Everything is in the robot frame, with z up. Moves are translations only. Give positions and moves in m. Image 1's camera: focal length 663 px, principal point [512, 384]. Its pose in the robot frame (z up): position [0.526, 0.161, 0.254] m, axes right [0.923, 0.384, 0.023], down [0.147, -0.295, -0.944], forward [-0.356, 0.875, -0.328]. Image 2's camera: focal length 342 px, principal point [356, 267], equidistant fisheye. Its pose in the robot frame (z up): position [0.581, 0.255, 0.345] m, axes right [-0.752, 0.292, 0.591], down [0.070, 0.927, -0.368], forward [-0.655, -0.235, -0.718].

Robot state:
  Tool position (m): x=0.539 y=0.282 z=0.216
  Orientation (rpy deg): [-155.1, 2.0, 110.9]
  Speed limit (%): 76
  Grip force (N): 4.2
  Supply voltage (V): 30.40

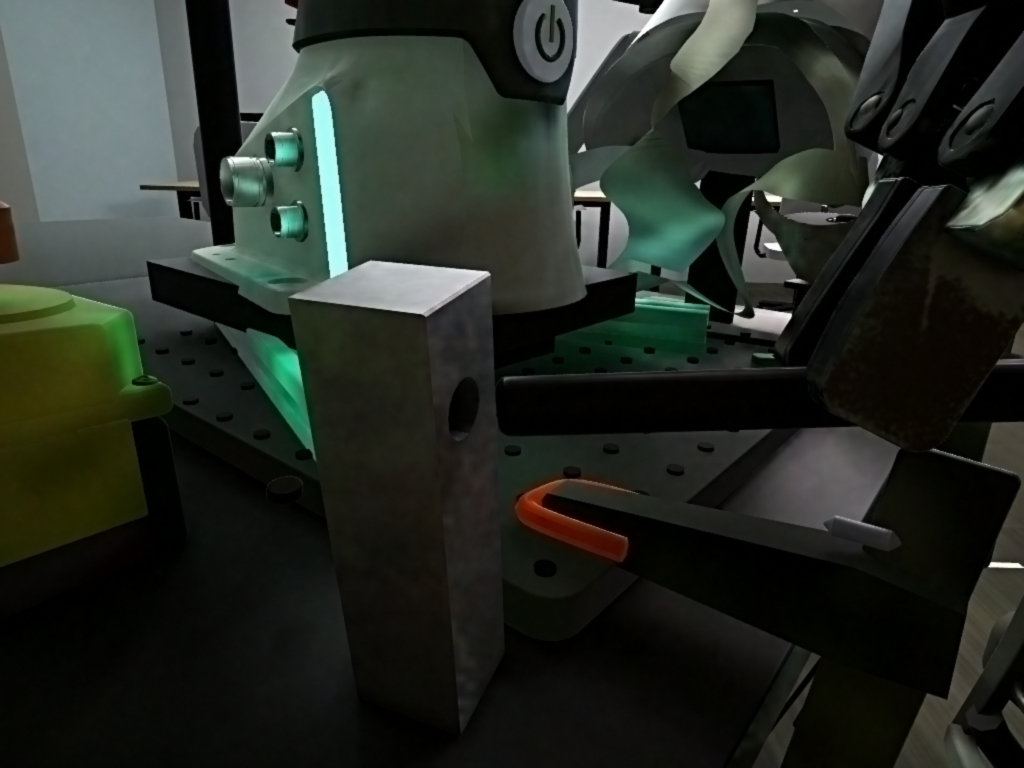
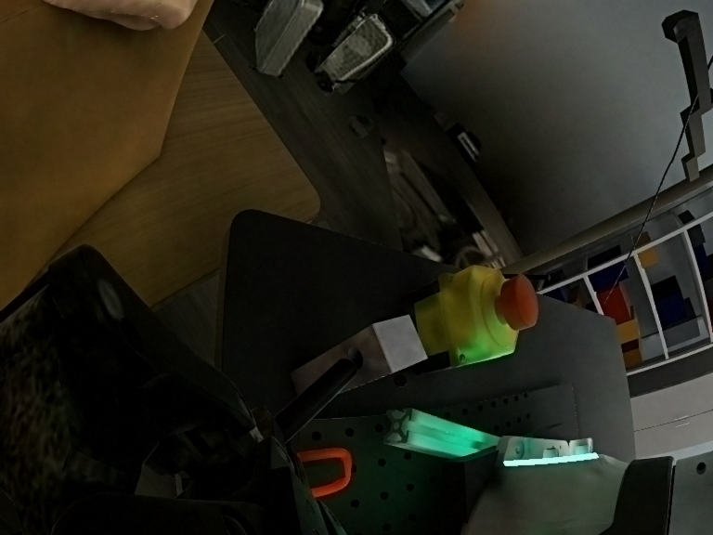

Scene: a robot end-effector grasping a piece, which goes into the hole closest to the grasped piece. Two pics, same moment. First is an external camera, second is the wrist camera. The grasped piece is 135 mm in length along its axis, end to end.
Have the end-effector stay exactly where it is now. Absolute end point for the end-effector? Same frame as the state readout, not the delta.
x=0.539 y=0.282 z=0.216
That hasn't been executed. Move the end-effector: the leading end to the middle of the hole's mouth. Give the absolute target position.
x=0.534 y=0.279 z=0.216
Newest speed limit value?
76%
